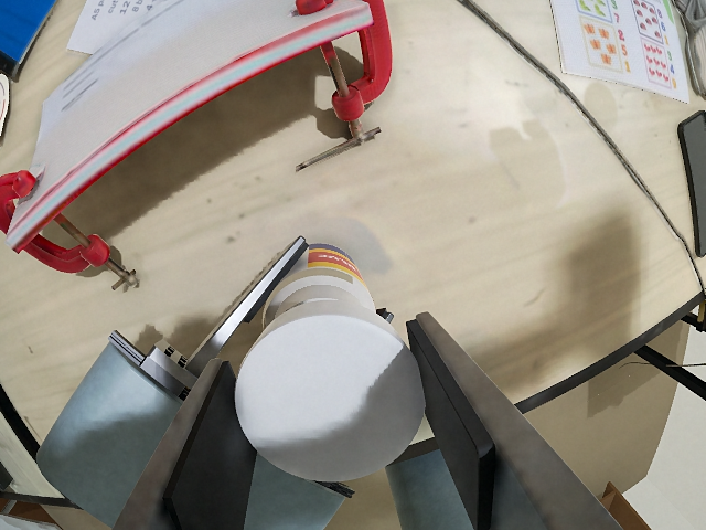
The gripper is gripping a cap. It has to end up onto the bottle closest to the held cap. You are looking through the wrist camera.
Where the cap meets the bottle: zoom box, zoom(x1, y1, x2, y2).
zoom(110, 180, 460, 530)
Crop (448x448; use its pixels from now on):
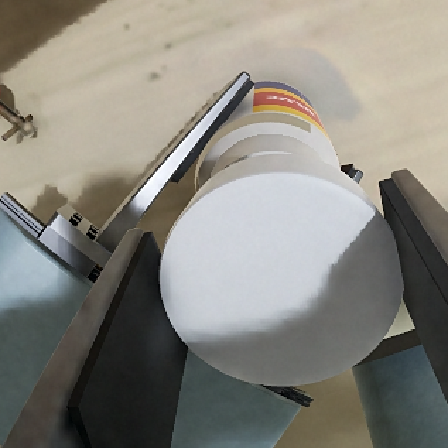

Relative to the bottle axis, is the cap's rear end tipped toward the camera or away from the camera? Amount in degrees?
toward, 10°

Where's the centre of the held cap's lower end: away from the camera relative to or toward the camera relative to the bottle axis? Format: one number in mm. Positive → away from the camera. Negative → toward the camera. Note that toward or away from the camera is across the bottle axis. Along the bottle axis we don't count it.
-9

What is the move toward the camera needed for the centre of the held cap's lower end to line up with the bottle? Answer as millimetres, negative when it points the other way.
-9
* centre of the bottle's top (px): (271, 217)
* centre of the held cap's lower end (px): (281, 256)
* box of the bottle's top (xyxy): [202, 151, 341, 273]
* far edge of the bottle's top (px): (275, 274)
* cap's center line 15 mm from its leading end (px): (281, 283)
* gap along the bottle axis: 38 mm
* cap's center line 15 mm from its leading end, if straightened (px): (284, 293)
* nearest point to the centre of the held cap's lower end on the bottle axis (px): (275, 284)
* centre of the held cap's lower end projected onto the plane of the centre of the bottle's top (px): (276, 193)
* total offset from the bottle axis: 9 mm
